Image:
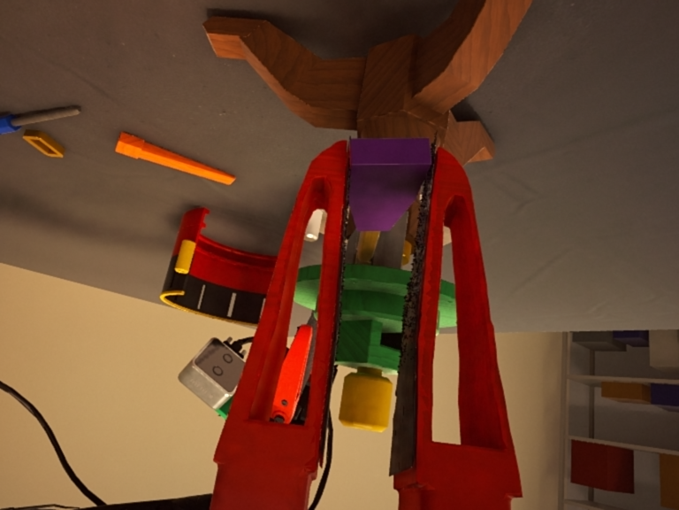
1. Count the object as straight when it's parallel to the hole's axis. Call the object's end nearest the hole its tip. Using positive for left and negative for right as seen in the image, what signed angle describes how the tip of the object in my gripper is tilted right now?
4.9°
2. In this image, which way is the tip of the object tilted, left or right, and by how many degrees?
Left, 4.9 degrees
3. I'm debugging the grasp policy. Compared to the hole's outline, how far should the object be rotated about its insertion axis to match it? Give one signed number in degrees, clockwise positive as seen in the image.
10.5°
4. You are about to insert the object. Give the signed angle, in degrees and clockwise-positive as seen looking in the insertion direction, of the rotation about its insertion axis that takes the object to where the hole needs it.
+10.5°
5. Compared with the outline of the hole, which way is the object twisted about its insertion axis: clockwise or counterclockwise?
It's twisted counterclockwise.
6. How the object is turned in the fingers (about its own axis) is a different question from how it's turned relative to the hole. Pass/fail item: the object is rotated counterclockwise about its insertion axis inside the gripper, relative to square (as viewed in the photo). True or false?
True
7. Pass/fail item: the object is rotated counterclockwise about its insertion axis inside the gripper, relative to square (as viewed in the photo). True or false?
True
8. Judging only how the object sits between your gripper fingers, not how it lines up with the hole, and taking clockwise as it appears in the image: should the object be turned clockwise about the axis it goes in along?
Yes
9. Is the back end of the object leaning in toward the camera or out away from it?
toward
